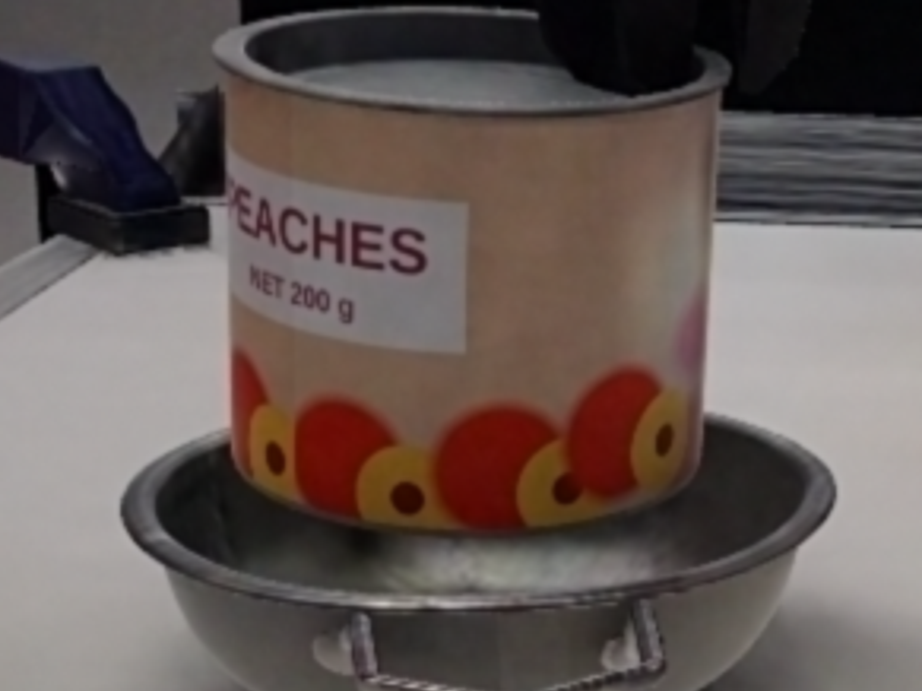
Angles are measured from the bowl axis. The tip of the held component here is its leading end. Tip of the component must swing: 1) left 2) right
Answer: 2

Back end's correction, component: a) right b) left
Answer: b

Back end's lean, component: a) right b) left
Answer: a

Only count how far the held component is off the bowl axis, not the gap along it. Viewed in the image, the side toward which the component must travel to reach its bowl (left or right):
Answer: Right

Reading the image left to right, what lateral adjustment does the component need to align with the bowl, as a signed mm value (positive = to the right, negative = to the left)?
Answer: +2 mm

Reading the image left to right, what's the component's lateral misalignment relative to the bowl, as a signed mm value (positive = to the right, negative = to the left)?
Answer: -2 mm

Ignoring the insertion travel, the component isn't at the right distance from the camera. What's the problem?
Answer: It's too close to the camera.

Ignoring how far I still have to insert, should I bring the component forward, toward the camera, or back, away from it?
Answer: I should bring it back.

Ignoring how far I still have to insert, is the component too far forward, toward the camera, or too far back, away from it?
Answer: It's too far forward.

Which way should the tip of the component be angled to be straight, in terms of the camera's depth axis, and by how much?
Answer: Toward the camera, 4°

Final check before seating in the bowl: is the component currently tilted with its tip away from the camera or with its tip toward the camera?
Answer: It is tilted with its tip 4° away from the camera.
